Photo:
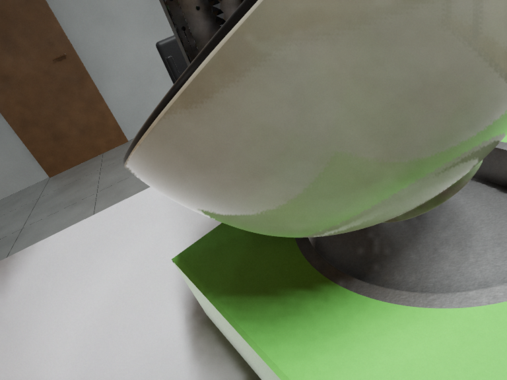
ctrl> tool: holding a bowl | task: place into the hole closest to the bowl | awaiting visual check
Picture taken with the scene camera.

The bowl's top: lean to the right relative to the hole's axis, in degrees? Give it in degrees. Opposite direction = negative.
-26
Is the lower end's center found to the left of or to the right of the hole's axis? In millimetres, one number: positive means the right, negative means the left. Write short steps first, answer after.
Lower end at (414, 174), hole at (417, 199)
Gap along the axis ≈ 9.7 mm
Pushed straight in, it lands at (417, 199)
Its miss has a component of 0.2 px to the right
Scale that way ≈ 3.43 px/mm
Offset = 0.2 / 3.43 = 0.1 mm
Final answer: +0.1
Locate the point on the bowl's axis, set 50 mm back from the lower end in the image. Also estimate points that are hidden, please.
(311, 47)
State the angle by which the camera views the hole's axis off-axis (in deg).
53 degrees
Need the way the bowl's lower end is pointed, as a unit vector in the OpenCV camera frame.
[0.69, 0.68, 0.25]
